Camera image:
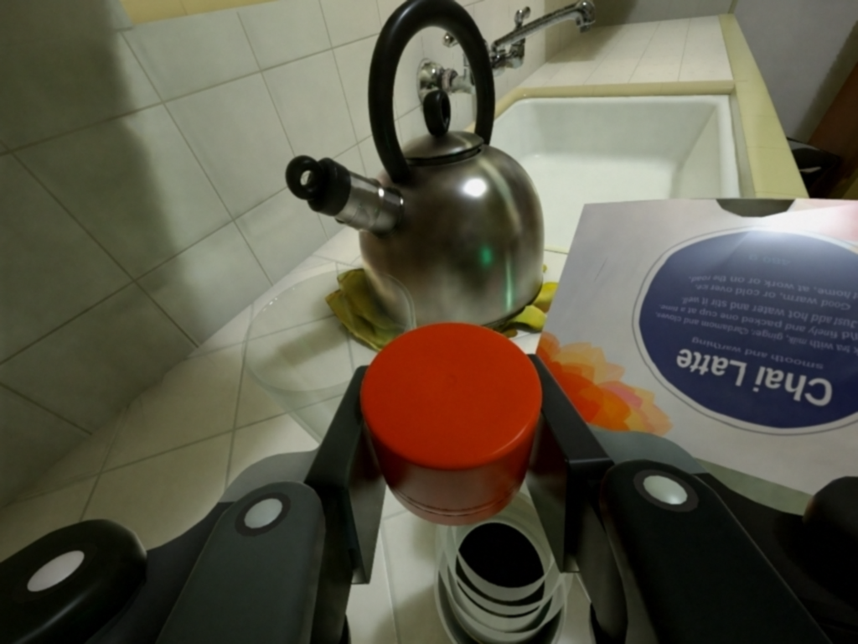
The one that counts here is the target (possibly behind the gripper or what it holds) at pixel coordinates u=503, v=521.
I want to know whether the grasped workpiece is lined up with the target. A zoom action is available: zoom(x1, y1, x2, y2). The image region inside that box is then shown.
zoom(290, 264, 670, 644)
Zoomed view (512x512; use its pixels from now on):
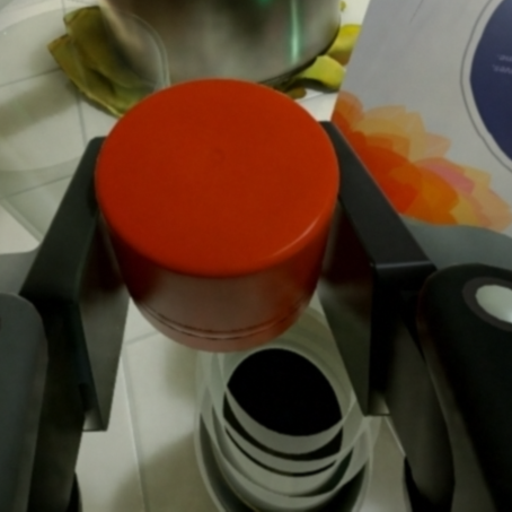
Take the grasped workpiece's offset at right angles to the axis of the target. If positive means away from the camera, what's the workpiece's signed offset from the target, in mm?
+13.2 mm
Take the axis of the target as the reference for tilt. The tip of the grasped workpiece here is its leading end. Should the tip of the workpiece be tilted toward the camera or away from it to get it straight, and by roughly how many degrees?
Away from the camera, 4.0°
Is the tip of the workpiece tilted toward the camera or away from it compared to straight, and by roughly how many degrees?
Toward the camera, 4.0°
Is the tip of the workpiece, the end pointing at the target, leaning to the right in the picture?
No
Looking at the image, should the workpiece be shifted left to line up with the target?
No
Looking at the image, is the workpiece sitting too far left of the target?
Yes
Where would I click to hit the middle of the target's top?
[288, 346]
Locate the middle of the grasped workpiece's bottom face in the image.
[219, 244]
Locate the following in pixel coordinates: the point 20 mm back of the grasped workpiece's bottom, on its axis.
[214, 167]
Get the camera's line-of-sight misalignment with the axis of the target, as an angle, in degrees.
14.4°
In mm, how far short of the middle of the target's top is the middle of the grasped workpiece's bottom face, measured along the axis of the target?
Unclear when looking along the axis: roughly 0 to 10 mm. A side view would help.
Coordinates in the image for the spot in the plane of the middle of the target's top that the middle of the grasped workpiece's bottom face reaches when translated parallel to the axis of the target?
[221, 259]
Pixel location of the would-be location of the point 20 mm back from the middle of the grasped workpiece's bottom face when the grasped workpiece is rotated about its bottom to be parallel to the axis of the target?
[207, 176]
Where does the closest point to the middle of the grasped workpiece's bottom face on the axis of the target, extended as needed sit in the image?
[289, 334]
